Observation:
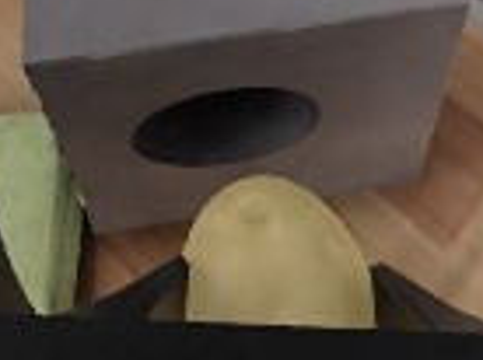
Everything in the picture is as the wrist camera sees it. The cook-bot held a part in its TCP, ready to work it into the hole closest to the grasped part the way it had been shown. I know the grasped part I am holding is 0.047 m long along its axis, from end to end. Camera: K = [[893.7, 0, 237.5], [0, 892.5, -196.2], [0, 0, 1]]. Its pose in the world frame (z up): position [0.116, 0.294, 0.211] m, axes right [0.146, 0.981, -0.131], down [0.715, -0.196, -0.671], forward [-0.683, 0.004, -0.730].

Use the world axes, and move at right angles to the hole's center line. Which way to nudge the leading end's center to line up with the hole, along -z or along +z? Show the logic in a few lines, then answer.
Move right ≈ -2.4 mm, along [0.00, 1.00, -0.07]
Move farther from the camera ≈ 5.1 mm, along [0.00, -0.07, -1.00]
z: -2.4 × -0.07 + 5.1 × -1.0 = -4.9 mm
=> -z

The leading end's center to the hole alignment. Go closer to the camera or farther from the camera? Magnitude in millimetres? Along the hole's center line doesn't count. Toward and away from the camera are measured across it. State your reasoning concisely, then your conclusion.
Leading end at [247, 178], hole at [227, 129]
Gap along the axis ≈ 11.5 mm
Pushed straight in, it lands at [238, 116]
Its miss has a component of 11.8 px closer to the camera
Scale that way ≈ 2.31 px/mm
Offset = 11.8 / 2.31 = 5.1 mm
=> 5.1 mm farther

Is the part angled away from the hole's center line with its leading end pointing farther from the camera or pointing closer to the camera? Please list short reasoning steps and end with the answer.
If it were straight, the part would be seen about 69° from end-on
It's seen about 79° from end-on
Its tail end leans 79 - 69 = 10° farther from the camera, so its leading end points closer to the camera
=> closer

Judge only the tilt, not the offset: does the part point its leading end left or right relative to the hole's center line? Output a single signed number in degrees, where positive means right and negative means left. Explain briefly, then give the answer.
Leading end at [247, 178]
20 mm back along its center line: [274, 306]
If it were straight, that would be at [267, 304]
The difference has a component of 7.5 px right
At about 6.24 px/mm, that's 7.5 / 6.24 = 1.2 mm
Its tail end leans asin(1.2 / 20) = 3° that way, so its leading end points left
=> -3

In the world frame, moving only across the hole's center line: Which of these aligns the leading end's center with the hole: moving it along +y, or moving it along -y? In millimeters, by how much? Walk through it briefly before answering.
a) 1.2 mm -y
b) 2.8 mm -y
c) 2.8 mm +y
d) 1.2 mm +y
Move right ≈ -2.4 mm, along [0.00, 1.00, -0.07]
Move farther from the camera ≈ 5.1 mm, along [0.00, -0.07, -1.00]
y: -2.4 × 1.0 + 5.1 × -0.07 = -2.8 mm
=> b

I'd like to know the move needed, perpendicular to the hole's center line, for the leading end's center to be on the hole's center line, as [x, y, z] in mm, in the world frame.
[0.0, -2.8, -4.9]

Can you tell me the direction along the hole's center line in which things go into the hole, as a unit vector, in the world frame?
[-1.00, 0.00, 0.00]
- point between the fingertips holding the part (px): [273, 281]
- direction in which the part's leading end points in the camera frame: [-0.21, -0.80, 0.55]
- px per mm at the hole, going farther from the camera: 2.3
